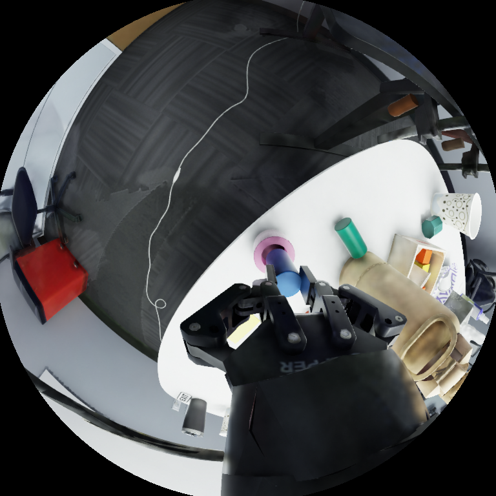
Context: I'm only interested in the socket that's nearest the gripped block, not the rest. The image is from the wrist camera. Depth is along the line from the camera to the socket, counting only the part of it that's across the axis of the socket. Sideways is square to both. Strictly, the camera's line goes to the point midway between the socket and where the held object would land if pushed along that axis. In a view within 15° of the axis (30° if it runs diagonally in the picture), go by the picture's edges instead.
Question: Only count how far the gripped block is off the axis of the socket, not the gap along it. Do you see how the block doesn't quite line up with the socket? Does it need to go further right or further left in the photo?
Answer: It needs to go further left.
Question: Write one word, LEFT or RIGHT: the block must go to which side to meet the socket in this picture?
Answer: LEFT
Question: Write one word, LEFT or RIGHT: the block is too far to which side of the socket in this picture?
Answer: RIGHT
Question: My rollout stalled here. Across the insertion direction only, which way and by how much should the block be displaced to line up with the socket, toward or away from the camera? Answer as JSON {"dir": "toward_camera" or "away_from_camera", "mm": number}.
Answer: {"dir": "toward_camera", "mm": 3.3}
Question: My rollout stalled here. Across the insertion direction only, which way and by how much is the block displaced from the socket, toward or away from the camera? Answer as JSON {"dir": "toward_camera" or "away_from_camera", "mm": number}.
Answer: {"dir": "away_from_camera", "mm": 3.3}
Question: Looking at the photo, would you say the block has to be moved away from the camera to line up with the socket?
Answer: No
